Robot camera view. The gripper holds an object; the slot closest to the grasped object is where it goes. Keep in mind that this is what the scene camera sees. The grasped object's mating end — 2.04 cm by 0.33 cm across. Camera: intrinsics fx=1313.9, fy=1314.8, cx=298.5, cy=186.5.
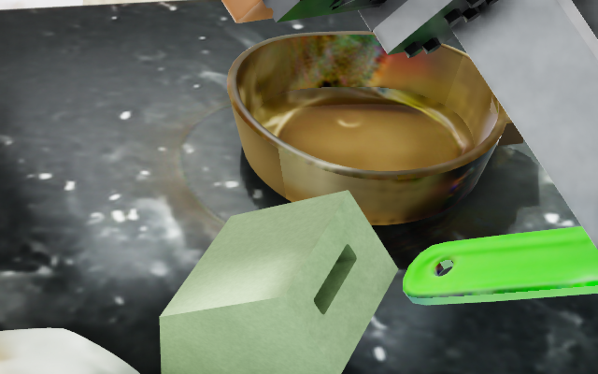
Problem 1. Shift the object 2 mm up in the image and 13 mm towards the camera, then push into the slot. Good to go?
Not yet. Swing the object's rear end 3 degrees up in the image, pivoting on its leading end. Twist it 5 degrees clockwise, as seen from its rear end. Then make that move, and guide it straight in.
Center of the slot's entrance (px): x=335, y=278
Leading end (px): x=407, y=276
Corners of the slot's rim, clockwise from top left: x=347, y=242, x=357, y=257, x=323, y=316, x=312, y=300
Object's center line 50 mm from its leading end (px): x=587, y=259
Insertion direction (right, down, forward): [-0.76, 0.18, 0.62]
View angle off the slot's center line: 52 degrees
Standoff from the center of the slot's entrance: 13 mm
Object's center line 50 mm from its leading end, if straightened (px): x=584, y=246
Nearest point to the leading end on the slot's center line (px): x=375, y=271
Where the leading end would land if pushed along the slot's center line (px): x=368, y=282
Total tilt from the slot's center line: 3 degrees
